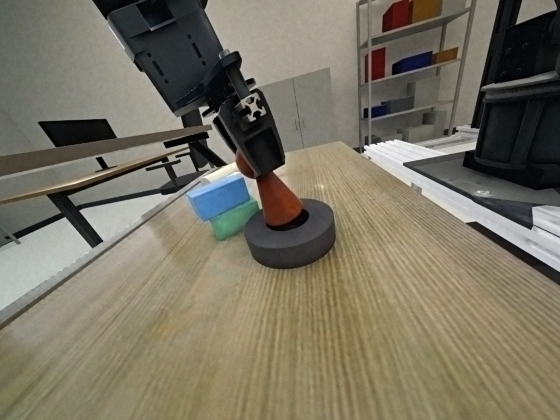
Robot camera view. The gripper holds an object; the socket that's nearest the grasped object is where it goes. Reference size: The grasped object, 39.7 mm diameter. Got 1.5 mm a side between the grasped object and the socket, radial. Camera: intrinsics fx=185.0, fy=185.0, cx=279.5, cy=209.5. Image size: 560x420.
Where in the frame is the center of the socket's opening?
x=287, y=218
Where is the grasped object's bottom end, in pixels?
x=284, y=212
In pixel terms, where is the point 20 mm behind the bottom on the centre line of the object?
x=275, y=195
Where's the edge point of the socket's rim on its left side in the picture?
x=265, y=223
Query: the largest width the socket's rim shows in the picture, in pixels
44
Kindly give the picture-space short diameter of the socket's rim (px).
22
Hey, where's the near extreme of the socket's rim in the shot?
x=290, y=229
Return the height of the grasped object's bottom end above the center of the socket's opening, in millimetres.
6
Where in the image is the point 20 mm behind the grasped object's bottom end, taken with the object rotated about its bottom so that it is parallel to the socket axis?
x=279, y=193
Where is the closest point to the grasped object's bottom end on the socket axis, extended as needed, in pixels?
x=285, y=212
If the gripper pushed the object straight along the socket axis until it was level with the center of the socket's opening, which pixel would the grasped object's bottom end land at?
x=285, y=217
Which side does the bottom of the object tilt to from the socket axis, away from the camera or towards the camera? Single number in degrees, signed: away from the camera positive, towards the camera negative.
3
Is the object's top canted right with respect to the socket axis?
No
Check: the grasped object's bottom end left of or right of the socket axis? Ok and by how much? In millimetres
2 mm left
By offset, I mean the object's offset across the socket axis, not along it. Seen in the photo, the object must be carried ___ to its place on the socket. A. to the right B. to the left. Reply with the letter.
A
